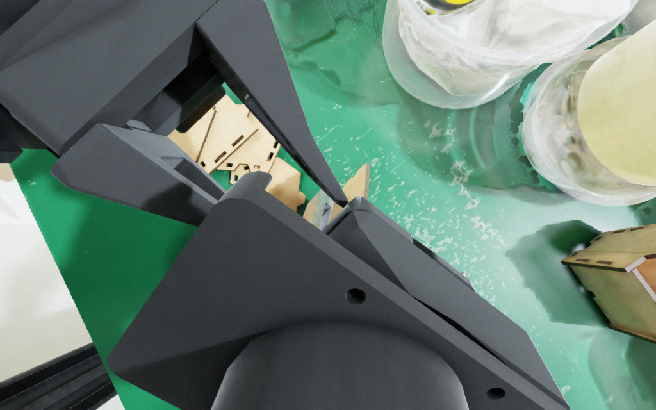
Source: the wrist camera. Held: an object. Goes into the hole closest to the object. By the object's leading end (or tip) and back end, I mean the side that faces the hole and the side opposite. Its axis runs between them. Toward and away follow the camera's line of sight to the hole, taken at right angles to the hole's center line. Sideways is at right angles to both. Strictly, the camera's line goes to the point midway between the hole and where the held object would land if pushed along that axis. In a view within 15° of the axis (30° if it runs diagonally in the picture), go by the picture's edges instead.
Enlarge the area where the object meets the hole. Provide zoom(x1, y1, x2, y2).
zoom(270, 170, 420, 320)
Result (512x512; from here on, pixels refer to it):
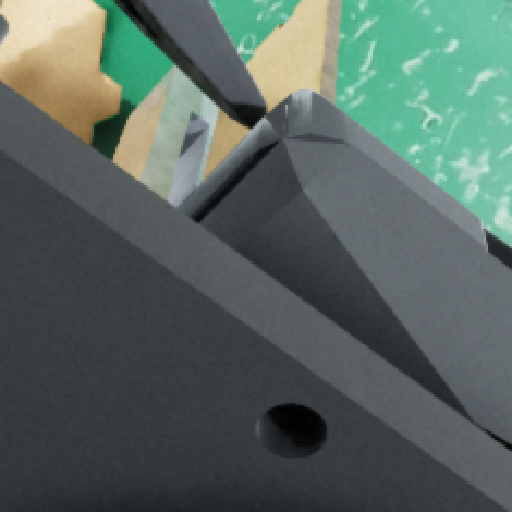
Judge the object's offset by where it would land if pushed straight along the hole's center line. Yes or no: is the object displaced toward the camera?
No
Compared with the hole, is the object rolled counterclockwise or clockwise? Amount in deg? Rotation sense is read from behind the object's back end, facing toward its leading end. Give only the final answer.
1° counterclockwise
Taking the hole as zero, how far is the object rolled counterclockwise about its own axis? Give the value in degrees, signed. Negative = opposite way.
+1
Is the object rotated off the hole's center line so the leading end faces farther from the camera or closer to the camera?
Farther
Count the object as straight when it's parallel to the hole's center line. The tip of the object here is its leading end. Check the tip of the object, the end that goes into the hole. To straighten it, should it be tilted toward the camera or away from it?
Toward the camera
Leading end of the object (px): [213, 164]
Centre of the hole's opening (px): [180, 199]
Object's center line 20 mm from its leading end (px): [287, 90]
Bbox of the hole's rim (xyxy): [140, 111, 210, 316]
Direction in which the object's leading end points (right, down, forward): [-0.61, 0.64, 0.48]
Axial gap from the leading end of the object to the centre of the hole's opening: 5.6 mm
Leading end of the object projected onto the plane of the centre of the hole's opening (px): [193, 185]
